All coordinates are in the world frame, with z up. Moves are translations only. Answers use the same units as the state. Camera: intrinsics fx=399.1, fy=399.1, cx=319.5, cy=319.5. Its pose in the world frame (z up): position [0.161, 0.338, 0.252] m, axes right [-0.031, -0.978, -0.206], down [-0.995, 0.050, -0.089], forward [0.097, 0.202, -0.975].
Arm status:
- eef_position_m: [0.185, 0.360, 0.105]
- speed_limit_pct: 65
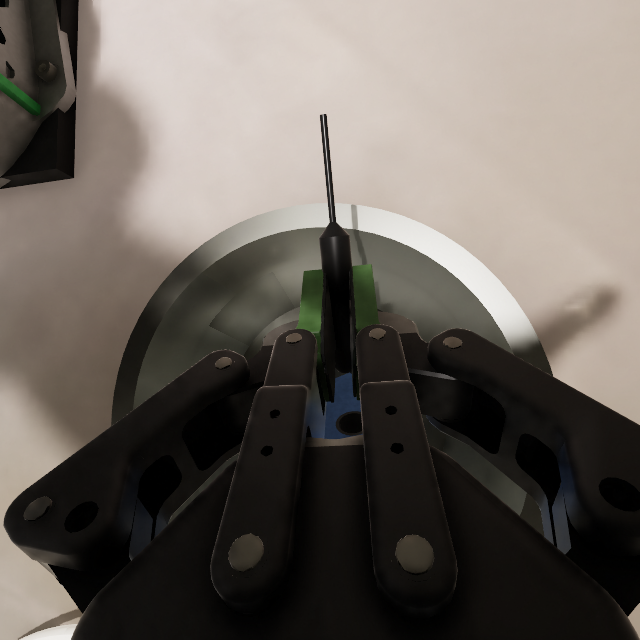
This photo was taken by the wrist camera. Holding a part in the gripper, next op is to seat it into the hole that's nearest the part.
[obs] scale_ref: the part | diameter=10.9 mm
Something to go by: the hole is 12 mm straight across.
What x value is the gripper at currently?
0.185 m
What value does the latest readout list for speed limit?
65%
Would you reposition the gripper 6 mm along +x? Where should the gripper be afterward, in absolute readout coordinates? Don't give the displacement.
[0.191, 0.360, 0.105]
